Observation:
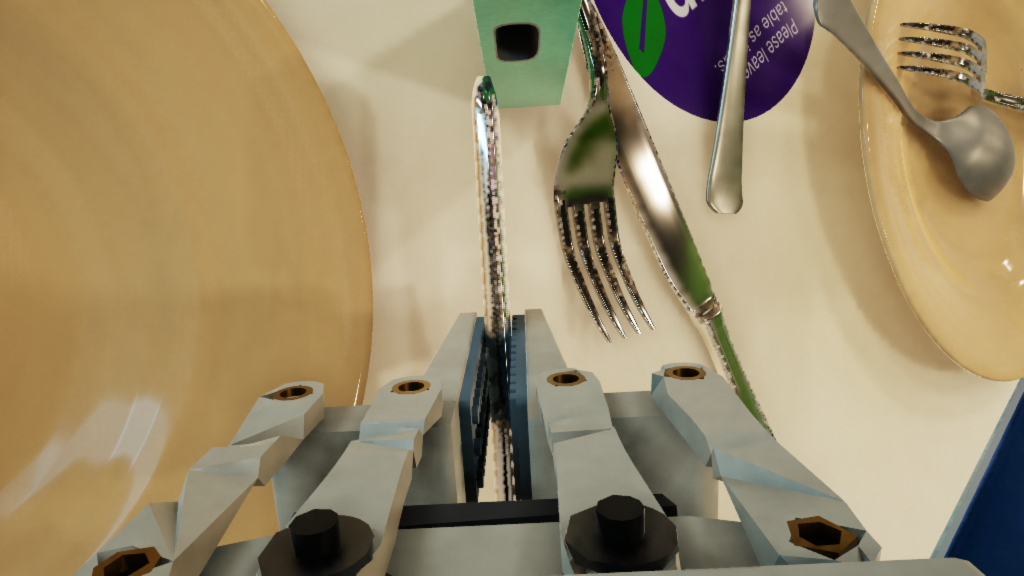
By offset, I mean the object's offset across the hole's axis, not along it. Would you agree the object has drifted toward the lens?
No
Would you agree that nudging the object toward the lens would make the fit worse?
No
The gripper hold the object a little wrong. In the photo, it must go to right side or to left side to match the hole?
Right side
